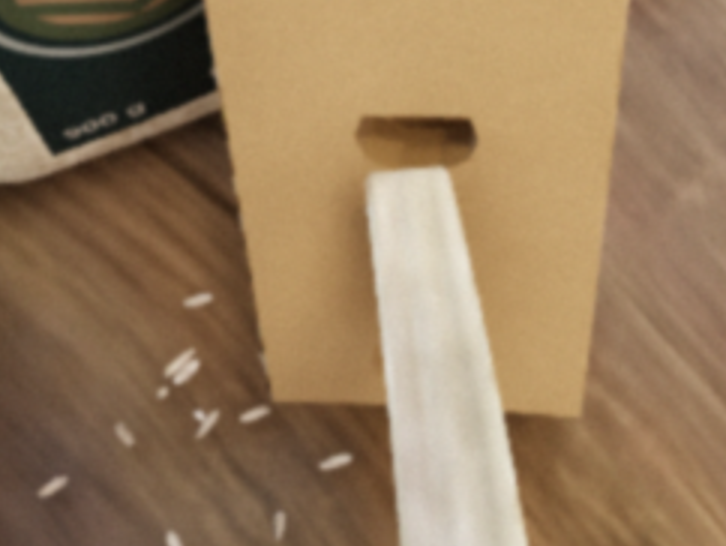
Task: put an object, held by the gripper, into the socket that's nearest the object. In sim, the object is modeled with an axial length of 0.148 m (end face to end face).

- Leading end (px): (407, 178)
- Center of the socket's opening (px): (416, 144)
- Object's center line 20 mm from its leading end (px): (427, 295)
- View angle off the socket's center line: 33 deg
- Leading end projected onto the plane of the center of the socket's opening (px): (413, 145)
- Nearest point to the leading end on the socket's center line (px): (410, 177)

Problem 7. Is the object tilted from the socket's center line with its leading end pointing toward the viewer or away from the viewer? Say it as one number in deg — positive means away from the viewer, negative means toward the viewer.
-9

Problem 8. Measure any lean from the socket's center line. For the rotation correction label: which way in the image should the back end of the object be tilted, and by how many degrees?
Left, 13°
